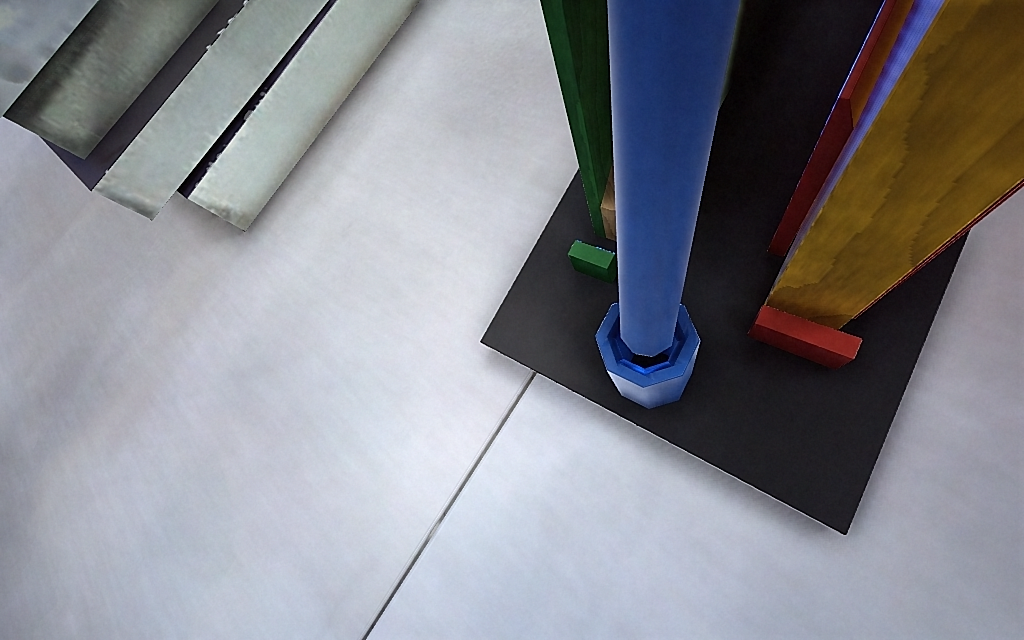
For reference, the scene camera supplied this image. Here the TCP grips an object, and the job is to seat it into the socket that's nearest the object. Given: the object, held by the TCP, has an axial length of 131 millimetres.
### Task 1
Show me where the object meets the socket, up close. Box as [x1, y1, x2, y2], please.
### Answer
[550, 230, 730, 410]
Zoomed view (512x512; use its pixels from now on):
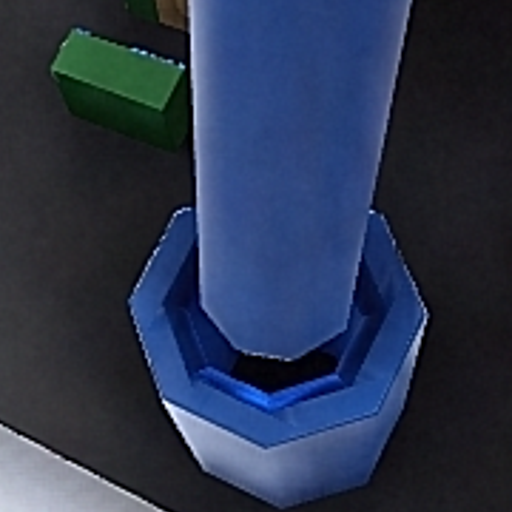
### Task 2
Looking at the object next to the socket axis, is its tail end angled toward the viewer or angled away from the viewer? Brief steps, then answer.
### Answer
Lower end at (275, 312)
20 mm back along its center line: (288, 145)
If it were straight, that would be at (259, 205)
The difference has a component of 58.1 px away from the viewer
At about 17.59 px/mm, that's 58.1 / 17.59 = 3.3 mm
Its tail end leans asin(3.3 / 20) = 9° that way, so its lower end points toward the viewer
So: Away
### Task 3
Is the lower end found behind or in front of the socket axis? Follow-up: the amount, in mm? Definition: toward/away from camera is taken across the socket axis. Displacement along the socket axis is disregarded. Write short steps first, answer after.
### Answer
Lower end at (275, 312), socket at (271, 306)
Gap along the axis ≈ 1.0 mm
Pushed straight in, it lands at (275, 316)
Its miss has a component of 10.7 px toward the viewer
Scale that way ≈ 14.17 px/mm
Offset = 10.7 / 14.17 = 0.8 mm
So: 0.8 mm in front
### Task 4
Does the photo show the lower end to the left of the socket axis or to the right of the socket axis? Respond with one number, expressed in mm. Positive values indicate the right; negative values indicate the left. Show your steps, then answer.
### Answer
Lower end at (275, 312), socket at (271, 306)
Gap along the axis ≈ 1.0 mm
Pushed straight in, it lands at (275, 316)
Its miss has a component of 2.7 px to the right
Scale that way ≈ 15.41 px/mm
Offset = 2.7 / 15.41 = 0.2 mm
So: 0.2
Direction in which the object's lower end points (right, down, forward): [0.24, 0.48, 0.84]
